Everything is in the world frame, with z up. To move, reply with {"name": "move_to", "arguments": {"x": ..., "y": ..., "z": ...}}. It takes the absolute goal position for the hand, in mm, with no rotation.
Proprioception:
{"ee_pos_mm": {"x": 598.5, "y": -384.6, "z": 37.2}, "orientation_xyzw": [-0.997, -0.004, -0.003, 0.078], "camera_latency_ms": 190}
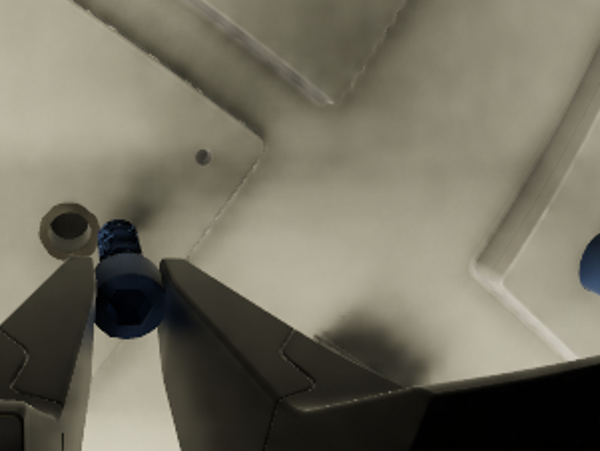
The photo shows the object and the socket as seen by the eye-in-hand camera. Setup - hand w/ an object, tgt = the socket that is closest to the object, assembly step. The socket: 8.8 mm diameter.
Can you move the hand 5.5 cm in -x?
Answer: {"name": "move_to", "arguments": {"x": 543.5, "y": -384.6, "z": 37.2}}
